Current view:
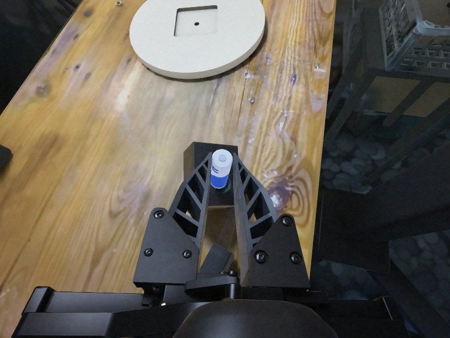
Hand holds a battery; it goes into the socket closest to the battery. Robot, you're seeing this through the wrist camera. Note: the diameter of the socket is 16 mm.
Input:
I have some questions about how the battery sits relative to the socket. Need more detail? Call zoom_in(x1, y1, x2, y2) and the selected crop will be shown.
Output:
zoom_in(180, 130, 280, 230)
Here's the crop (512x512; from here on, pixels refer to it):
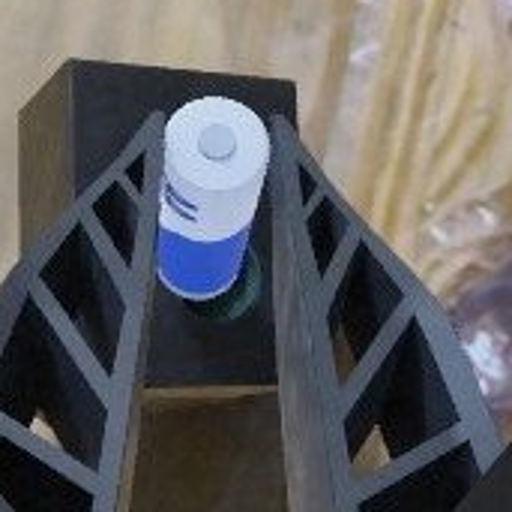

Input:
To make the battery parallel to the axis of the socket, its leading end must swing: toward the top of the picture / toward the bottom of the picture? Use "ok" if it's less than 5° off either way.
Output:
up

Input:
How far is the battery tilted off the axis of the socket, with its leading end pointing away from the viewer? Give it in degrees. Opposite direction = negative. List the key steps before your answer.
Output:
Leading end at [197, 260]
30 mm back along its center line: [208, 196]
If it were straight, that would be at [276, 227]
The difference has a component of 45.0 px toward the viewer
At about 6.01 px/mm, that's 45.0 / 6.01 = 7.5 mm
Its back end leans asin(7.5 / 30) = 14° that way, so its leading end points away from the viewer
Final answer: 14

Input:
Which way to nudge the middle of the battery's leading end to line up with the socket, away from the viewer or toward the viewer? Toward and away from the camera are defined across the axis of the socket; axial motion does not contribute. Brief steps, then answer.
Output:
Leading end at [197, 260], socket at [216, 275]
Gap along the axis ≈ 6.3 mm
Pushed straight in, it lands at [183, 266]
Its miss has a component of 26.9 px toward the viewer
Scale that way ≈ 5.17 px/mm
Offset = 26.9 / 5.17 = 5.2 mm
Final answer: away

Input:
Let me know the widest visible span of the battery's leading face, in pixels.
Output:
84

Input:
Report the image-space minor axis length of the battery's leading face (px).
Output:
80

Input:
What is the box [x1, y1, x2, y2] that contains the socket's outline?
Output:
[174, 231, 256, 321]

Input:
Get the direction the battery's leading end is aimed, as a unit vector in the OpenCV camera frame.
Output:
[-0.08, 0.36, 0.93]

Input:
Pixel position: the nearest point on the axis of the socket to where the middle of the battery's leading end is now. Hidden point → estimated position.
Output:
[231, 270]
